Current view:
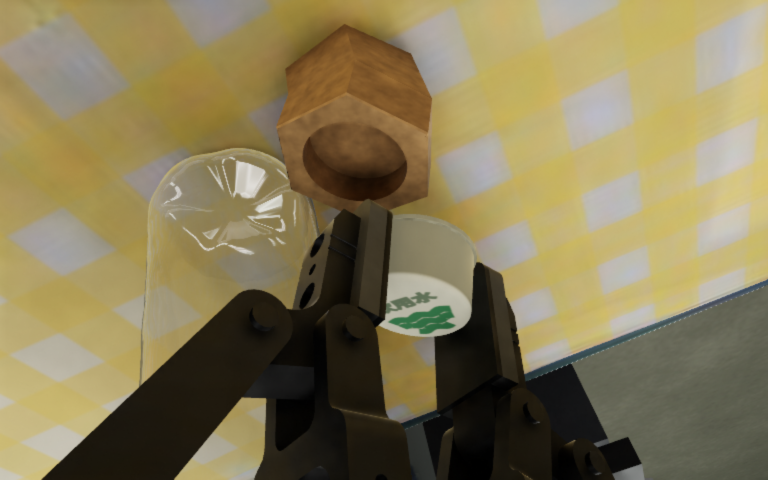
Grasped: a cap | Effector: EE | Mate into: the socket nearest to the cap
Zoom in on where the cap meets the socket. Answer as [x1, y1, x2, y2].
[250, 0, 710, 460]
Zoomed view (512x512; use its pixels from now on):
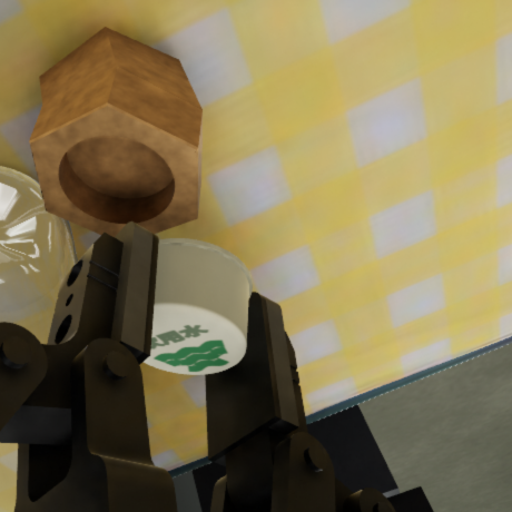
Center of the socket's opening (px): x=116, y=182
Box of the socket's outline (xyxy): [58, 135, 174, 223]
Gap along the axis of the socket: 31 mm
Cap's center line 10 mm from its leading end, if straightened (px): x=184, y=311
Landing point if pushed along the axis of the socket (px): x=197, y=191
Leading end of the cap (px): x=187, y=278
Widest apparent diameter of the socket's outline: 118 px
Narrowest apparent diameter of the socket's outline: 86 px

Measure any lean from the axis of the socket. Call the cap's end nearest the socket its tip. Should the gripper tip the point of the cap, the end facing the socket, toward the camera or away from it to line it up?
Away from it

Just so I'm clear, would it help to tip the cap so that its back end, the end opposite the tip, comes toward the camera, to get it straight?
Yes
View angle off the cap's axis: 55°
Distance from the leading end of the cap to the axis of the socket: 22 mm
